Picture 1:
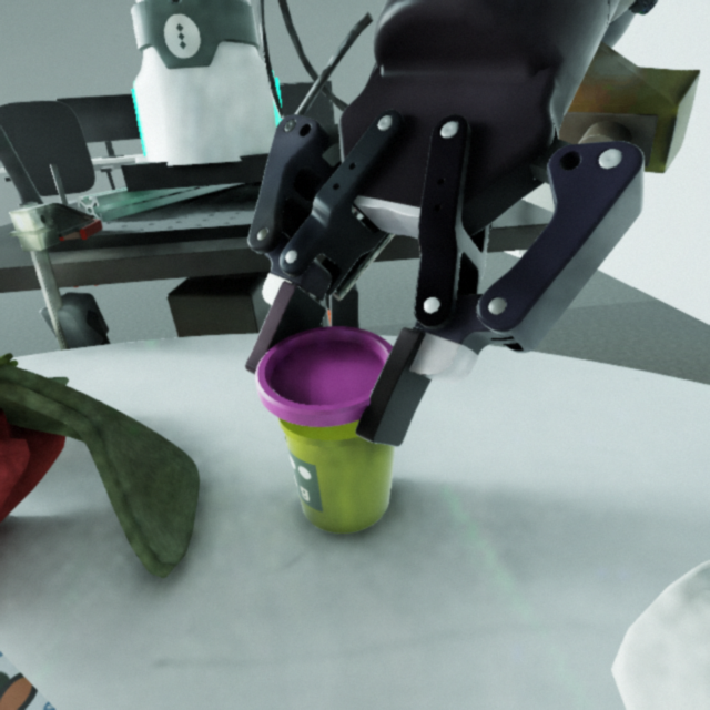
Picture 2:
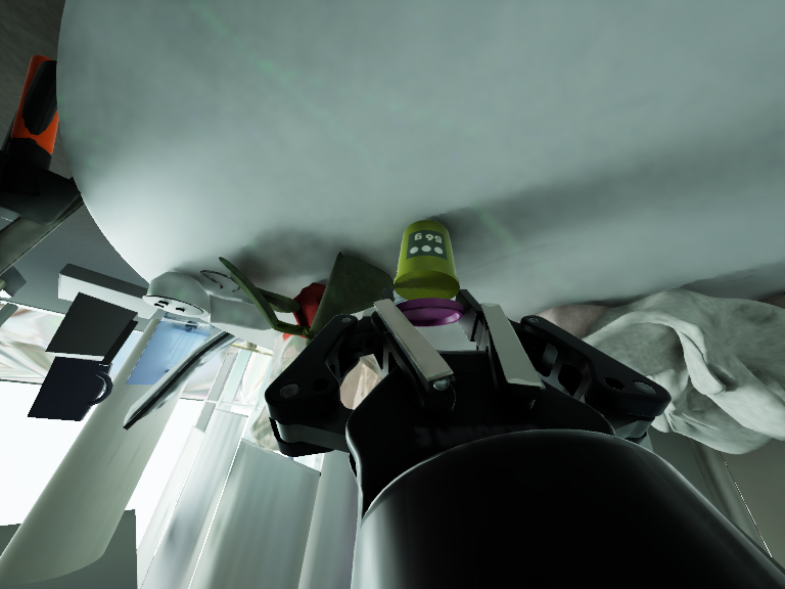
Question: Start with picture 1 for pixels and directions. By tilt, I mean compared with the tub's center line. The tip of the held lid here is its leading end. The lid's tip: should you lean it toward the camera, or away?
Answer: toward

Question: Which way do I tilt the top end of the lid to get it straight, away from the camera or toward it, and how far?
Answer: Away from the camera, 9 degrees

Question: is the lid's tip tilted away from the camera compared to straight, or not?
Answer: yes

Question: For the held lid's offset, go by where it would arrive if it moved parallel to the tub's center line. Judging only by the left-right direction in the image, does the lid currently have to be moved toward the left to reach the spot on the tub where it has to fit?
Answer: No

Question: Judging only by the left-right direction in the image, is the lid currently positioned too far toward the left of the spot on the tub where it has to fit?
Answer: Yes

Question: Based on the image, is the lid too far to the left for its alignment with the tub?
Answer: Yes

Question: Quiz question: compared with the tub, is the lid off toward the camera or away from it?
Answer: Toward it

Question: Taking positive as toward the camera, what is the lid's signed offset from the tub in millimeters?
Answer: +5 mm
